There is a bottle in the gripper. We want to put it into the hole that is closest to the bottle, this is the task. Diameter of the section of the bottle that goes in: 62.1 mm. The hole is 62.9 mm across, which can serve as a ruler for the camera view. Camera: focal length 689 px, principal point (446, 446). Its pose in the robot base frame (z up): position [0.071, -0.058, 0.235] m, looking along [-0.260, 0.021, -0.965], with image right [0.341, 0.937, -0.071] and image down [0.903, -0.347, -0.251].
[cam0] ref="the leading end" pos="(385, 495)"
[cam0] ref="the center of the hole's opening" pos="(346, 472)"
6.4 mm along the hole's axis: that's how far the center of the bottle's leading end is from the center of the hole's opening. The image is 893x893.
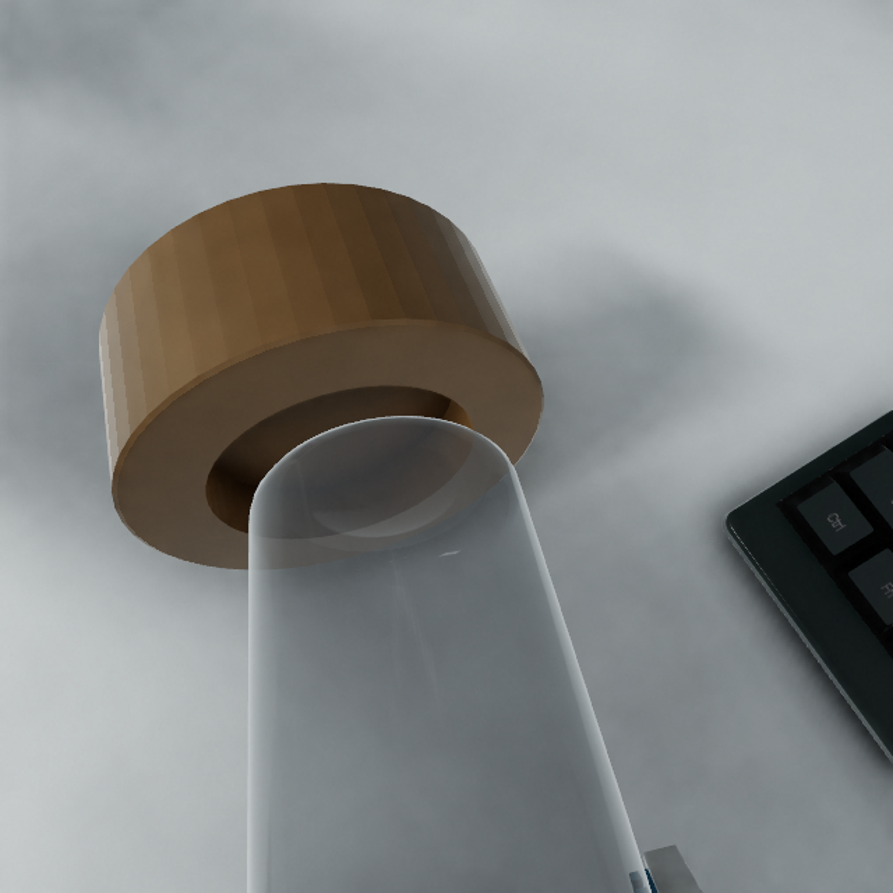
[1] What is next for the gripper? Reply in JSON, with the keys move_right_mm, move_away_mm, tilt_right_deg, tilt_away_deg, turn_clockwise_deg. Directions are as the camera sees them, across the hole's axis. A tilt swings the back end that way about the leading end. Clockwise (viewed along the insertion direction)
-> {"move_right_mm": -7.1, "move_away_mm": -4.4, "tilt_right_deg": 7, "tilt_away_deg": 9, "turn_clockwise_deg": 0}

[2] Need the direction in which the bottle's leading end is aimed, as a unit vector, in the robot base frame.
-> [-0.91, 0.11, -0.40]

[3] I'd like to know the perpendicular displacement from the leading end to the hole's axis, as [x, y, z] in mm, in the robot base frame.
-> [-1.3, -6.5, 5.1]

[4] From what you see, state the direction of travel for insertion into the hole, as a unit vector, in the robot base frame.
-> [-0.97, 0.00, -0.25]

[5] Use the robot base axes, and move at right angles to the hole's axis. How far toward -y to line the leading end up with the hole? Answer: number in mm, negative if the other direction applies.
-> 6.5
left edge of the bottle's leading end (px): (264, 519)
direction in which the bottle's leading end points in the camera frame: [-0.18, -0.76, 0.63]
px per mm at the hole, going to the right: 4.3
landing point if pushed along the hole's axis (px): (378, 472)
